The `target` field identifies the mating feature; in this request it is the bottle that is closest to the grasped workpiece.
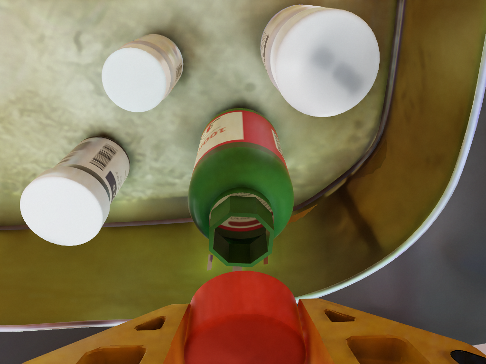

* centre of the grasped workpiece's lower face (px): (243, 312)
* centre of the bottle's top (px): (240, 241)
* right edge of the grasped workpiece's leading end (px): (297, 311)
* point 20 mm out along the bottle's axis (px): (241, 283)
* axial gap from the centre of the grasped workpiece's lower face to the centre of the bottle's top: 29 mm
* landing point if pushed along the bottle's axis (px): (241, 244)
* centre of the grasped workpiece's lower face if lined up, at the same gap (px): (242, 308)
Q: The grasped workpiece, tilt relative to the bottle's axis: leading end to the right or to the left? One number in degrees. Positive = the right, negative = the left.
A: 0
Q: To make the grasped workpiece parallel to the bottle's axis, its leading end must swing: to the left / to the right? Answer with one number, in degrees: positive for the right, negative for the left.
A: 0
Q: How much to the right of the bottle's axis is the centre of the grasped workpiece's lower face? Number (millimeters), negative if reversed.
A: 0
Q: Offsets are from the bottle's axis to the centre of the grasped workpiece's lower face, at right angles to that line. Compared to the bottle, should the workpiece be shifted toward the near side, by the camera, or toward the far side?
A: Toward the near side, 2 mm.
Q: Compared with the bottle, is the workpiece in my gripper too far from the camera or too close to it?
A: It's too far from the camera.
